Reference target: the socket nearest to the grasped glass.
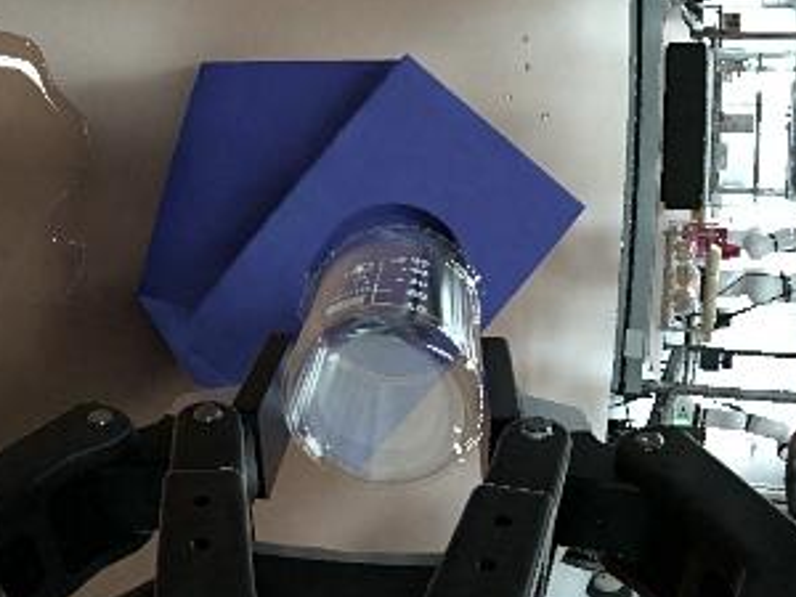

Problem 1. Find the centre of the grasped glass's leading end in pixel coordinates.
(391, 305)

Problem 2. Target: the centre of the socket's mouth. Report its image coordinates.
(385, 276)

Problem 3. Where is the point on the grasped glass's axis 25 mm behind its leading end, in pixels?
(384, 342)

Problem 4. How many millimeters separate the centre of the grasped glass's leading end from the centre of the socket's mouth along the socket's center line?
Unclear from nearly end-on: roughly 17 to 42 mm. A side view would help.

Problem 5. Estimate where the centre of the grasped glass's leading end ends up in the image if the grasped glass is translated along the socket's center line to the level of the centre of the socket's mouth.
(386, 277)

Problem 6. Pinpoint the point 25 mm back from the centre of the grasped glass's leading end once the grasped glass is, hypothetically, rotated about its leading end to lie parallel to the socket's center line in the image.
(396, 333)

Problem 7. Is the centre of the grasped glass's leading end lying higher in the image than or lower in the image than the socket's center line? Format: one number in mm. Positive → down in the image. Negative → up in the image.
0.1

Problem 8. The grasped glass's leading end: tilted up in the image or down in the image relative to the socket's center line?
Up

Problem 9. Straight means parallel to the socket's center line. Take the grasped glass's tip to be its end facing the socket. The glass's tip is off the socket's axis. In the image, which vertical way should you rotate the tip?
Down

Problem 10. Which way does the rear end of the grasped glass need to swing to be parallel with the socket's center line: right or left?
Right

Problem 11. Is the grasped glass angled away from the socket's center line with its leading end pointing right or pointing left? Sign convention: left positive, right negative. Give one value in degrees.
-6.7
